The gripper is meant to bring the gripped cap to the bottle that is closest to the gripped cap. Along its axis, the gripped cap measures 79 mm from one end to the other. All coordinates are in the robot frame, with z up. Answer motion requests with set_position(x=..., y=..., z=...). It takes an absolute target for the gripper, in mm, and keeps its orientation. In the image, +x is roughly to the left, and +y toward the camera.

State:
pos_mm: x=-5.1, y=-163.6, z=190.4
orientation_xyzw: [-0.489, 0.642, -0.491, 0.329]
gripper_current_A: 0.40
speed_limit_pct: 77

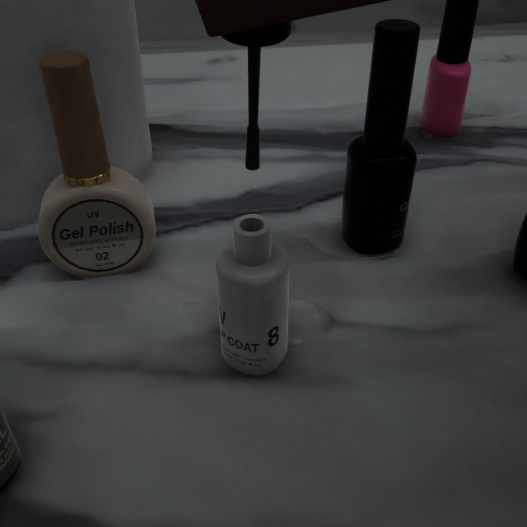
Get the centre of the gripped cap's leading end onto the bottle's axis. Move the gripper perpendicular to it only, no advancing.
set_position(x=-4.7, y=-161.6, z=190.4)
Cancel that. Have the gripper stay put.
set_position(x=-5.1, y=-163.6, z=190.4)
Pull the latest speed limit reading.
77%
